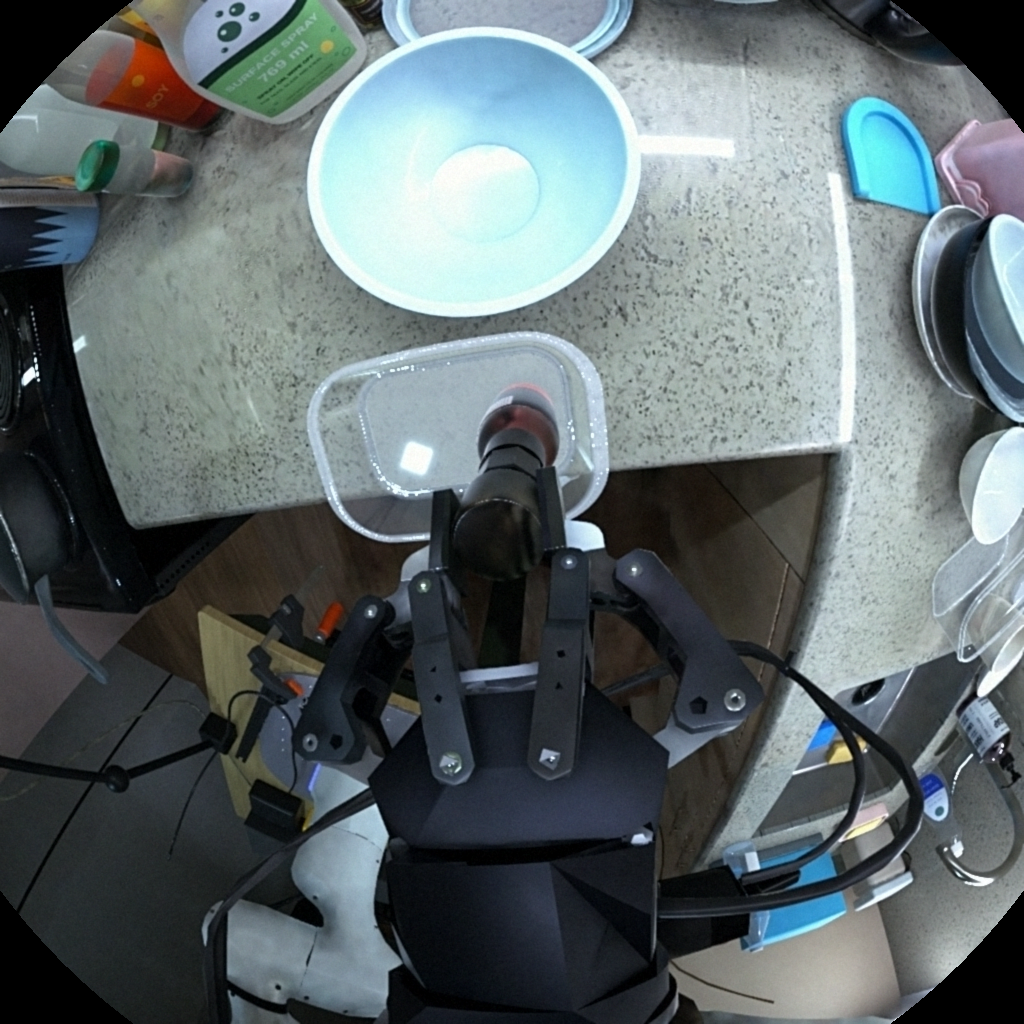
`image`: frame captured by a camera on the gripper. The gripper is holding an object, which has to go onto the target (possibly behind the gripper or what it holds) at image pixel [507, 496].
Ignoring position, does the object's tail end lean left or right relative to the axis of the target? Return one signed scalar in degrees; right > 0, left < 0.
+1

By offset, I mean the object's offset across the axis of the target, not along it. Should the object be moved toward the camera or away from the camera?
toward the camera

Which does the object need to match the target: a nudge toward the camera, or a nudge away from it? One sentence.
It needs a nudge toward the camera.

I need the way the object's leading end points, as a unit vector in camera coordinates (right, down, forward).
[0.06, -0.46, 0.89]

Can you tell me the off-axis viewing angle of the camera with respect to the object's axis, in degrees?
27

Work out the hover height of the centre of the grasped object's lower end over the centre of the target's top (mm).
4.5

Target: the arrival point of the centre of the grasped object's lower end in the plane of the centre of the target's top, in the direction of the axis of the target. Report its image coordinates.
[505, 504]

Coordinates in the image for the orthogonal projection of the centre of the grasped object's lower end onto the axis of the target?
[506, 501]

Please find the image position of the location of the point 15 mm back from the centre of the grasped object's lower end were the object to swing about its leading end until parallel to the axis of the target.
[500, 526]

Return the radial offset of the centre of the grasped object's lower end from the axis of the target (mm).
3.3
